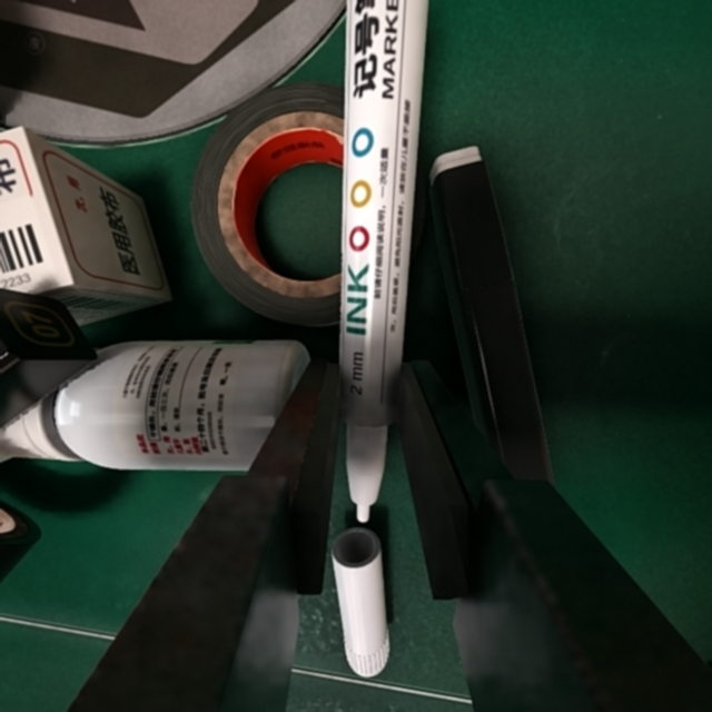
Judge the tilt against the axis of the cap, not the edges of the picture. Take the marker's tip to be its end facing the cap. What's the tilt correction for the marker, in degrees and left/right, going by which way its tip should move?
7.2° right

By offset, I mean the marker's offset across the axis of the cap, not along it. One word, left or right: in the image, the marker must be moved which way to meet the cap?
left

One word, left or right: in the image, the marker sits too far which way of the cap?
right

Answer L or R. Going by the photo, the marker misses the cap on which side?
R

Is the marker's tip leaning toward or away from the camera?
It's leaning away from the camera.

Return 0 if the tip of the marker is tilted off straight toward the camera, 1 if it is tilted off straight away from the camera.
1

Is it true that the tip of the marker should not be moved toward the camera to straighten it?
No

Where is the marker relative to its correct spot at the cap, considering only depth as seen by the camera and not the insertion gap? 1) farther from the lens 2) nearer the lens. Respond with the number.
2

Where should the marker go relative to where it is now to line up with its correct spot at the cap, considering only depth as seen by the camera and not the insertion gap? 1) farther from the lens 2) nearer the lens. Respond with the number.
1
